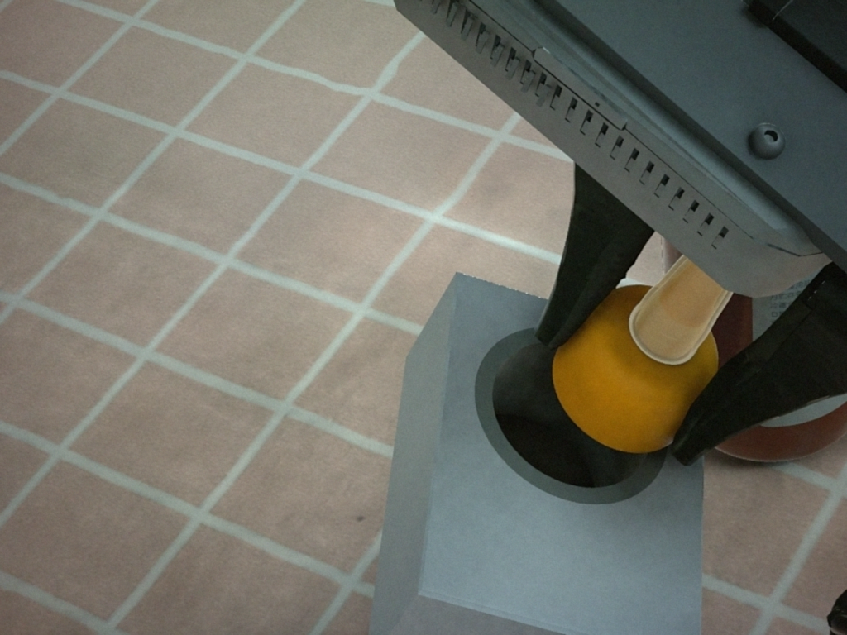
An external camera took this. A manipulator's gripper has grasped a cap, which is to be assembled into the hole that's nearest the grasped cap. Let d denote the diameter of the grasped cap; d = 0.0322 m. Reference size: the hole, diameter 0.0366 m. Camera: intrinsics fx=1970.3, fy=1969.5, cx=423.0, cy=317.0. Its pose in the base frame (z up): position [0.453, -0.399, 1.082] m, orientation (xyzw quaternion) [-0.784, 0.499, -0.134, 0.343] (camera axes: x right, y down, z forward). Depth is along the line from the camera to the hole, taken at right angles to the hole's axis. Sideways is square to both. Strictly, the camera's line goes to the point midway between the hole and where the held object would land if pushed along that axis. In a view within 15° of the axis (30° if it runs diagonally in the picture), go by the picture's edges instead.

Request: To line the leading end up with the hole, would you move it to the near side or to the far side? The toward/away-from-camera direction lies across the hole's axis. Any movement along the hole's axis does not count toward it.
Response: near side
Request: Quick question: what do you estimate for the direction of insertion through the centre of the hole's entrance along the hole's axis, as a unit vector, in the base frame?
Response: [-0.13, 0.44, -0.89]
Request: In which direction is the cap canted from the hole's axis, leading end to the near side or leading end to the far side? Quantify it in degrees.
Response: far side, 0.4°
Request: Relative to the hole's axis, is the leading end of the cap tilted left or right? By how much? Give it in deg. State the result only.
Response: left, 1.4°
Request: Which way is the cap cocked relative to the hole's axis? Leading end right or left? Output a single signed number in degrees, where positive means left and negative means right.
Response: 1.4
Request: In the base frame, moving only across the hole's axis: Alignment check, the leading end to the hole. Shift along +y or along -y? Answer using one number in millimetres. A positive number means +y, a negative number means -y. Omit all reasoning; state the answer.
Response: 4.9
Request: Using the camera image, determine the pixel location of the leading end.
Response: (619, 389)
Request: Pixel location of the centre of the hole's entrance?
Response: (572, 413)
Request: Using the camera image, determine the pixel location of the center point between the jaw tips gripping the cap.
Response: (627, 379)
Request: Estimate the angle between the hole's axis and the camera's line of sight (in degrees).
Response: 40.9°
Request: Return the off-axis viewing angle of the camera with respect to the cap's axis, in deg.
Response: 41.9°
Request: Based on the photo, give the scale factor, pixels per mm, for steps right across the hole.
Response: 4.7
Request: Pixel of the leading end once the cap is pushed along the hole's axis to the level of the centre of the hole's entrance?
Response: (617, 392)
